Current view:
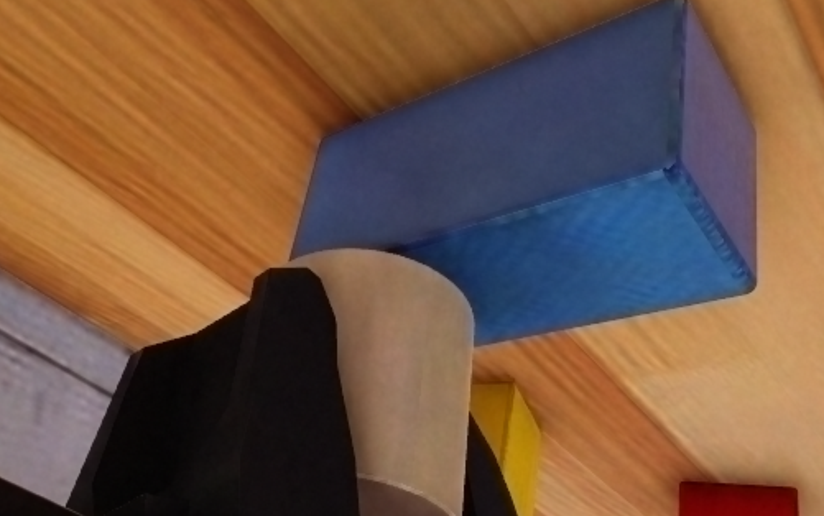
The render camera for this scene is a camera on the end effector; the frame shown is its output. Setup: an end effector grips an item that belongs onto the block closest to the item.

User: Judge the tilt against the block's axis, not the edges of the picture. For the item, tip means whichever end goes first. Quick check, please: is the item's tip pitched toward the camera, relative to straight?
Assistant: No
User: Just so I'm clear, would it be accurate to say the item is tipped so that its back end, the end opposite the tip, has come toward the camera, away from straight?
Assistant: Yes
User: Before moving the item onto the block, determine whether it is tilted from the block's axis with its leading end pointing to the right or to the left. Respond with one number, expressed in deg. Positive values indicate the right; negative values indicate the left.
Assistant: -4
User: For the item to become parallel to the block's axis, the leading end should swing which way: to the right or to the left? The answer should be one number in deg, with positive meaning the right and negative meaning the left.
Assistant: 4
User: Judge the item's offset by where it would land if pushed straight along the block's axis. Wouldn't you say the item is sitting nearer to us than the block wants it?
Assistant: Yes
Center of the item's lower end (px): (366, 314)
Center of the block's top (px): (502, 289)
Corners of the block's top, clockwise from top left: (278, 281), (675, 165), (761, 297), (390, 368)
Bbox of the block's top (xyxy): [278, 165, 761, 368]
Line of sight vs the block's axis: 57°
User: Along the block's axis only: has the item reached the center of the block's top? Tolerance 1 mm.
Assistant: No
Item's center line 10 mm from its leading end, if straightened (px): (352, 379)
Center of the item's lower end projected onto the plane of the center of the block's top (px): (378, 259)
